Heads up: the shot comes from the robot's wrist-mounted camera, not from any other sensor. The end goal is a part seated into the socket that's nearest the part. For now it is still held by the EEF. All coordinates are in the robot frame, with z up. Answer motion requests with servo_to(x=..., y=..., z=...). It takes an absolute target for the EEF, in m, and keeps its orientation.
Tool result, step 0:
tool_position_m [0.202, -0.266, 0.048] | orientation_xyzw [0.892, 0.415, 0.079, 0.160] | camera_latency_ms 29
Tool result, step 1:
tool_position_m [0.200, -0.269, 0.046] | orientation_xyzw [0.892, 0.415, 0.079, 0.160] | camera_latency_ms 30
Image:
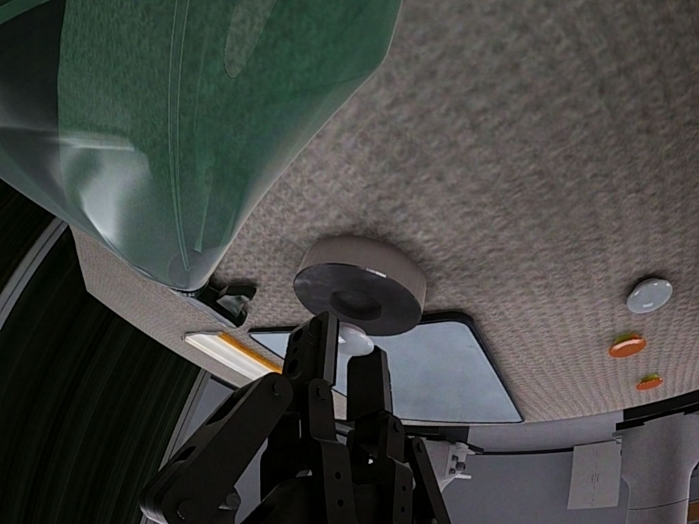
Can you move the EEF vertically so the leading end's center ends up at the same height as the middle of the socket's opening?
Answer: servo_to(x=0.200, y=-0.269, z=0.029)
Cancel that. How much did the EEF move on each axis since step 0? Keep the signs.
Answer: [-0.002, -0.003, -0.002]
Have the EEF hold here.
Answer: servo_to(x=0.200, y=-0.269, z=0.046)
